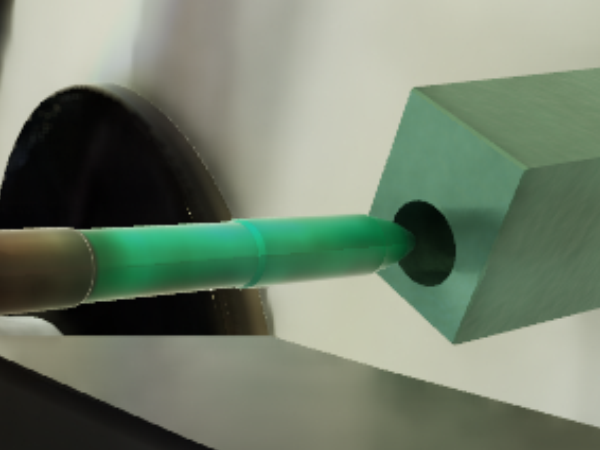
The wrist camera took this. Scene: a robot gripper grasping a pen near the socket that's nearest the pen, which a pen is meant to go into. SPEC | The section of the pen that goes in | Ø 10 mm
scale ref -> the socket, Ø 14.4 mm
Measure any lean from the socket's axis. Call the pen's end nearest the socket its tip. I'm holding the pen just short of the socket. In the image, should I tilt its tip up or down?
Up
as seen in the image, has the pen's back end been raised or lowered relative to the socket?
it's been raised.
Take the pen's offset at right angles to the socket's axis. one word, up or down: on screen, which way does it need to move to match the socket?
down
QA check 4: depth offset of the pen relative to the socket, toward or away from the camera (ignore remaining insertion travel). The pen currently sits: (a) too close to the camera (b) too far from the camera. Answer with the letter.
b
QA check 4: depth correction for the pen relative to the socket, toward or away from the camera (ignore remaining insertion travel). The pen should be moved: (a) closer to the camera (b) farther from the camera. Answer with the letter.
a
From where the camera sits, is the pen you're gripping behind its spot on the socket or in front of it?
Behind
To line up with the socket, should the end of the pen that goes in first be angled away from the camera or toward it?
toward
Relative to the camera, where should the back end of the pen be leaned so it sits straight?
Away from the camera
